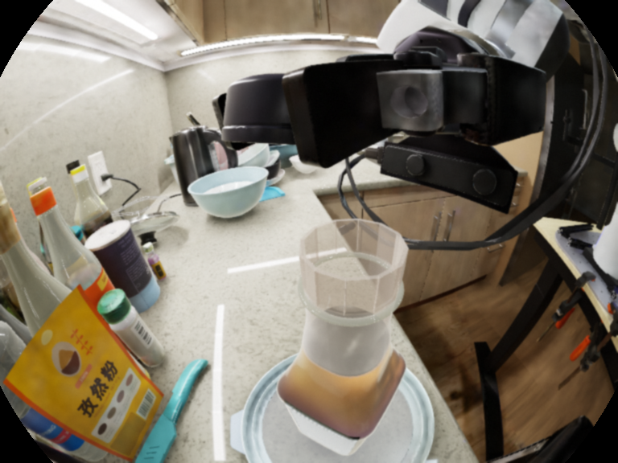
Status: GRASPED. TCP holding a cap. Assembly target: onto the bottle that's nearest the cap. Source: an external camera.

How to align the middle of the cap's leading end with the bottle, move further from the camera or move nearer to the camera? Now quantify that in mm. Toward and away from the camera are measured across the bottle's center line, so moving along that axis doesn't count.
nearer, 10.7 mm
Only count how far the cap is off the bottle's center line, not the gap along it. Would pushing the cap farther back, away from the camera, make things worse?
Yes
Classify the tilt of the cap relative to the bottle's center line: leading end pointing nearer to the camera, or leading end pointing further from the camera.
nearer
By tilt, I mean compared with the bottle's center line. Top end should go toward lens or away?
toward
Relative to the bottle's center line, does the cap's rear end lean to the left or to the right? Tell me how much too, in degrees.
right, 9°
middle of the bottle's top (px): [353, 243]
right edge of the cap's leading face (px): [354, 148]
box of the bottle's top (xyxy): [299, 218, 407, 281]
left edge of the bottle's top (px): [298, 246]
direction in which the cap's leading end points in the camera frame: [-0.09, 0.91, 0.40]
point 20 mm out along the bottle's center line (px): [354, 184]
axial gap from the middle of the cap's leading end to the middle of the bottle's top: 31.3 mm
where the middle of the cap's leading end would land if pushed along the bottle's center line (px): [297, 229]
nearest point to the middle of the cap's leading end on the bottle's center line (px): [354, 144]
